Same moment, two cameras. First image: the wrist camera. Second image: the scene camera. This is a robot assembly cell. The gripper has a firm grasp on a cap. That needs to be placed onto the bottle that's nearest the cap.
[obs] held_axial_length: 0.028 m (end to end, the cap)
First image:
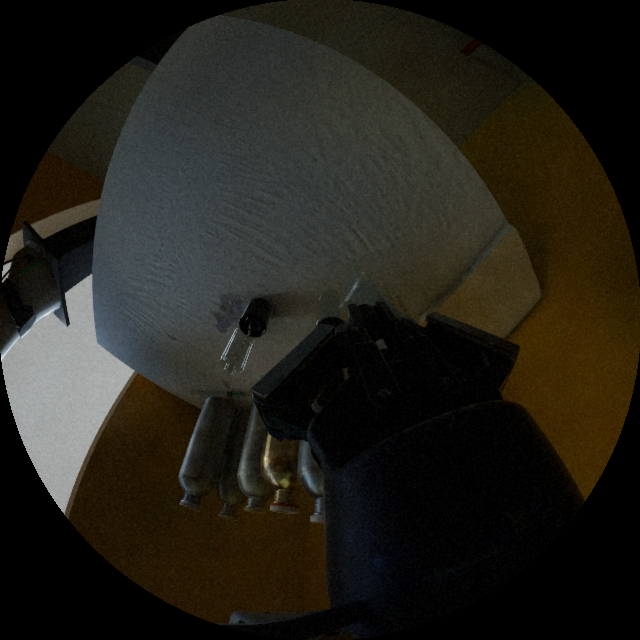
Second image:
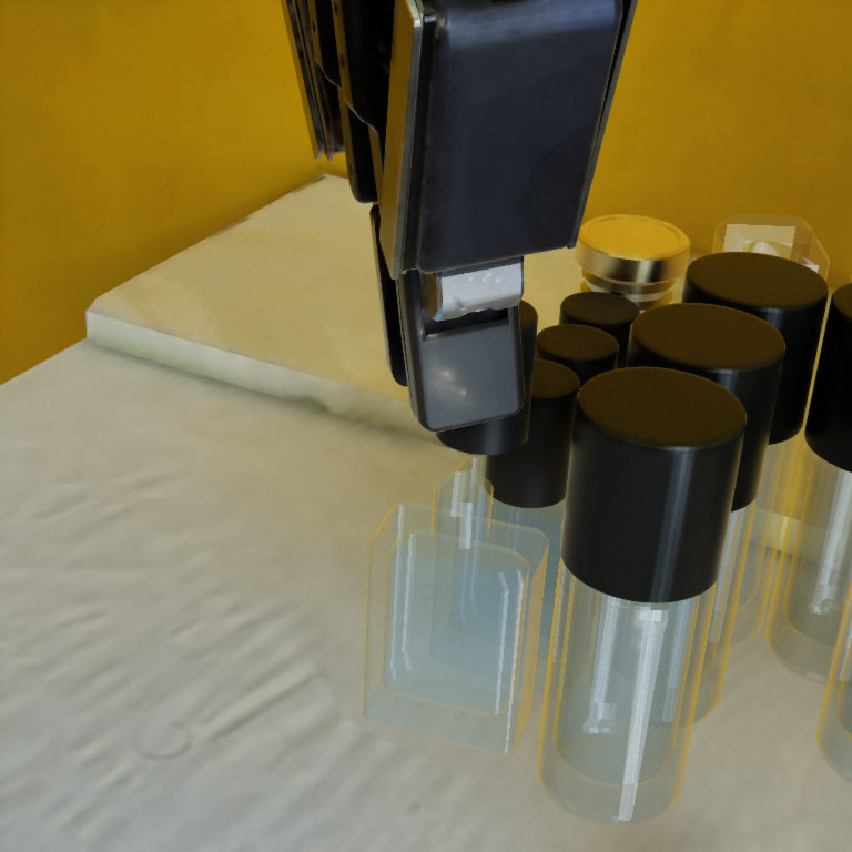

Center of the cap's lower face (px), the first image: (363, 314)
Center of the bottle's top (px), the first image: (360, 303)
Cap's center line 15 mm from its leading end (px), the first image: (367, 324)
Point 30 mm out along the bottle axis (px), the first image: (366, 323)
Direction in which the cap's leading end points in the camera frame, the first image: [-0.03, -0.56, 0.83]
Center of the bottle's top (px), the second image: (463, 486)
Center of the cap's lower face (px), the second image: (481, 432)
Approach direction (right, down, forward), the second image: [-0.05, 0.87, 0.49]
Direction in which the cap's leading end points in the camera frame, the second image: [-0.05, 0.89, 0.45]
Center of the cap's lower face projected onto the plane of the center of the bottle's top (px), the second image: (477, 483)
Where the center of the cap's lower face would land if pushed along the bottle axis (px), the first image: (361, 306)

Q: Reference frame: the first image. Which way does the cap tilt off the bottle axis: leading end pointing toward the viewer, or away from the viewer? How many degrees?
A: 1 degree toward

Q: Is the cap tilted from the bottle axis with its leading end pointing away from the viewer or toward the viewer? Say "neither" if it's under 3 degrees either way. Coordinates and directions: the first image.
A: neither

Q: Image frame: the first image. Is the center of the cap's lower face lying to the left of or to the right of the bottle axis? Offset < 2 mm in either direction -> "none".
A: none

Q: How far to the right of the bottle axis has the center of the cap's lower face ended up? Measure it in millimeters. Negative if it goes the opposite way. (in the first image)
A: 0.1

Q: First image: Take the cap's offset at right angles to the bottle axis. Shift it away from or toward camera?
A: Toward

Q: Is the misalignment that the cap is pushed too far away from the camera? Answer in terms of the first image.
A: Yes
